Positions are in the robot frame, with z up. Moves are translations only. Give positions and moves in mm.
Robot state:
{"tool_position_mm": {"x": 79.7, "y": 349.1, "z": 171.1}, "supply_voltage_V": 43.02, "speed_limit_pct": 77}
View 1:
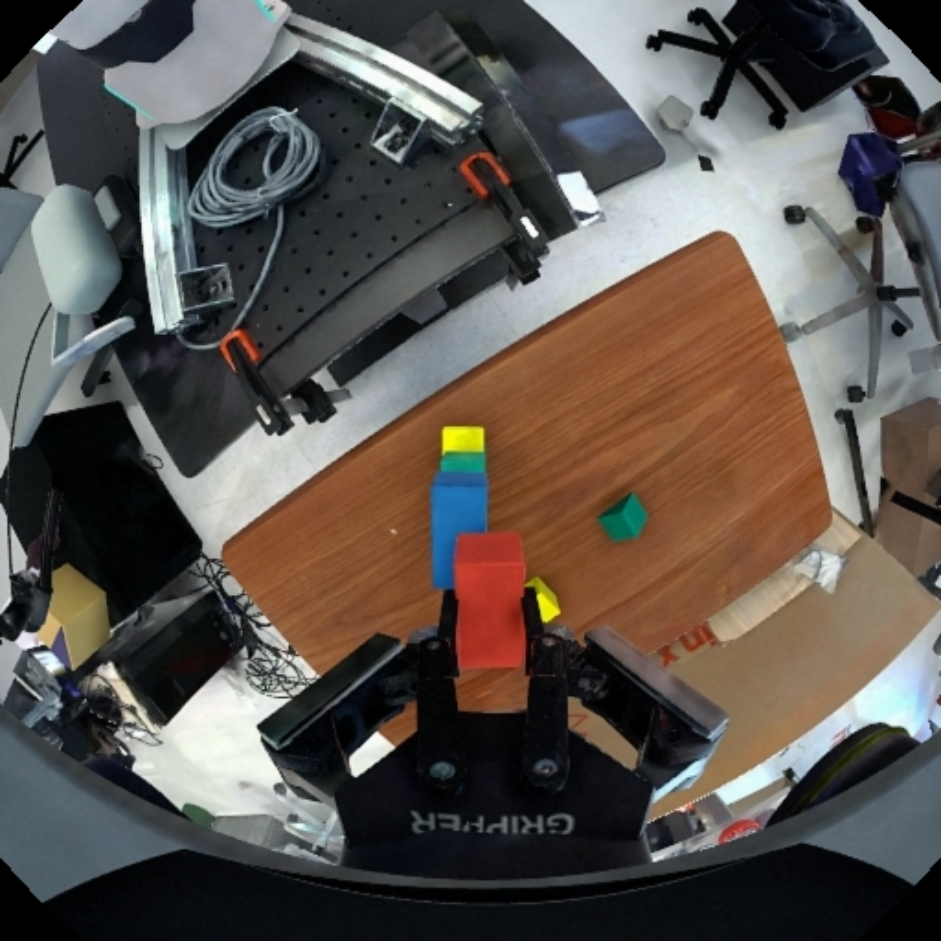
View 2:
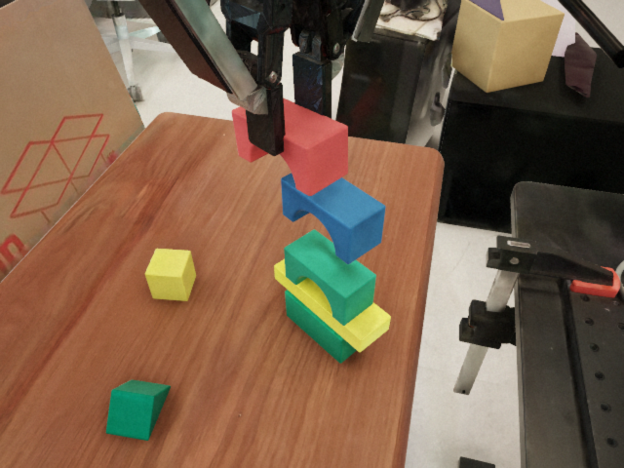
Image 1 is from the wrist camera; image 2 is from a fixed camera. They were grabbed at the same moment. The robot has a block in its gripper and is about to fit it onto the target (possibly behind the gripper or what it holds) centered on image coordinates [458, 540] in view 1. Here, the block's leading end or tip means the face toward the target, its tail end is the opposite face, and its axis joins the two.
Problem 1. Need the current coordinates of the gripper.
{"x": 79.7, "y": 349.1, "z": 171.1}
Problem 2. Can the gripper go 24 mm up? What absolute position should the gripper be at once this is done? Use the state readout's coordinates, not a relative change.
{"x": 79.7, "y": 349.1, "z": 195.1}
